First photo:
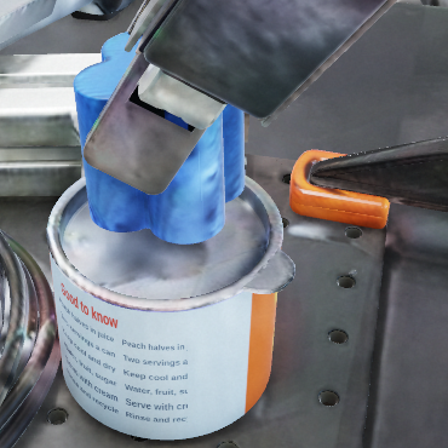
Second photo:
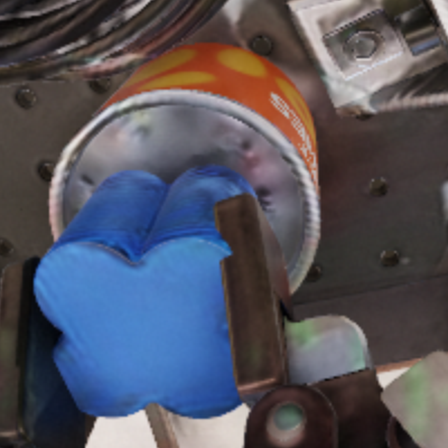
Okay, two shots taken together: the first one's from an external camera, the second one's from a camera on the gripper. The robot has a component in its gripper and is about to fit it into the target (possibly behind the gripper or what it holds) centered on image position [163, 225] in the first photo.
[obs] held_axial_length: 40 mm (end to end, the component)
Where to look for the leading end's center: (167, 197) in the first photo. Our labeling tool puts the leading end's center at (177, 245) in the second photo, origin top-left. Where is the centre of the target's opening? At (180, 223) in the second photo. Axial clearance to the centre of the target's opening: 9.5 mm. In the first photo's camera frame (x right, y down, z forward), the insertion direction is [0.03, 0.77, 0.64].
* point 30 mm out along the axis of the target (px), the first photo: (164, 135)
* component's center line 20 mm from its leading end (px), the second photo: (162, 285)
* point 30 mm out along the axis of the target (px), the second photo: (156, 289)
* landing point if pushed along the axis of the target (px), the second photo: (183, 226)
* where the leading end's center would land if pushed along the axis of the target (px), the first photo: (167, 224)

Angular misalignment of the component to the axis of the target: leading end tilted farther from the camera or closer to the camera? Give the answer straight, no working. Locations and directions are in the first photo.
closer

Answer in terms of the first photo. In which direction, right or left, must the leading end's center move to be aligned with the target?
left

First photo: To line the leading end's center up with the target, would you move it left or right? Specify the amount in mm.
1.1 mm left

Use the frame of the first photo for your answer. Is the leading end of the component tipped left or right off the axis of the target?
right

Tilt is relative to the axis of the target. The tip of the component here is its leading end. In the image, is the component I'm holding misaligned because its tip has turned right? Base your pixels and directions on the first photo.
Yes
